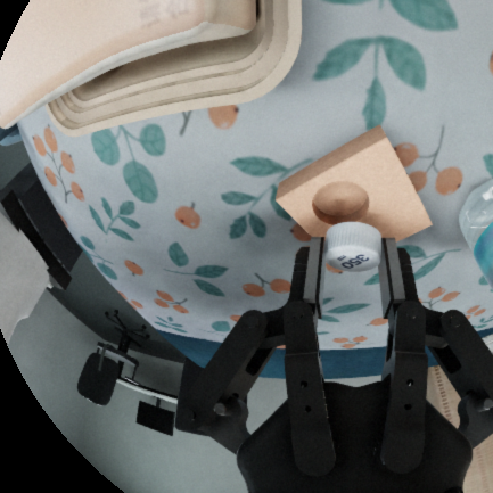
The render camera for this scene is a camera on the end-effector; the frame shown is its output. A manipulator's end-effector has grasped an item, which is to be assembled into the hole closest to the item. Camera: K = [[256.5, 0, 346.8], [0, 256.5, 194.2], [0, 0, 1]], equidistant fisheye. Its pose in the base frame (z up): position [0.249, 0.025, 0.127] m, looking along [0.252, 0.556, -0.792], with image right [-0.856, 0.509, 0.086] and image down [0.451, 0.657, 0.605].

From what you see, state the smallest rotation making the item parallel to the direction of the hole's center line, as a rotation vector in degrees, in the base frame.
[6, -13, 0]
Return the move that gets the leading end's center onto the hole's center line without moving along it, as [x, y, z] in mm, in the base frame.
[-0.1, -11.3, 0.0]
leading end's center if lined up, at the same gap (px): [343, 224]
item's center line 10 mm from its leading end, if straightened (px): [355, 251]
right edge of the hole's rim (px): [369, 201]
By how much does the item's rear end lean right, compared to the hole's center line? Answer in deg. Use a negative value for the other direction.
-10
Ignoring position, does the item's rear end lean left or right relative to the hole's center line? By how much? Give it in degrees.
left, 10 degrees
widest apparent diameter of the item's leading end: 55 px
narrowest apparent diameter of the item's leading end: 29 px
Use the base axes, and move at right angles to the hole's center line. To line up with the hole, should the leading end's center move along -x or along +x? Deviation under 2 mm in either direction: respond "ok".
ok
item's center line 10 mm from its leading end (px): [352, 253]
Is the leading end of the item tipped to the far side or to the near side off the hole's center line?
near side
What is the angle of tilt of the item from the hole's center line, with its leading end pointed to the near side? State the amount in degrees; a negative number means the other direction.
11
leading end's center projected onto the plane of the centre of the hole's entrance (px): [350, 217]
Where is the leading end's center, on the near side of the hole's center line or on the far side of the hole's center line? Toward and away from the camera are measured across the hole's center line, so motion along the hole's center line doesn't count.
far side
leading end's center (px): [353, 237]
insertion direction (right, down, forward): [-0.09, -0.60, 0.79]
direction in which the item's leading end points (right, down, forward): [0.07, -0.75, 0.65]
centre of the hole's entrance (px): [340, 204]
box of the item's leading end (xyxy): [326, 221, 381, 250]
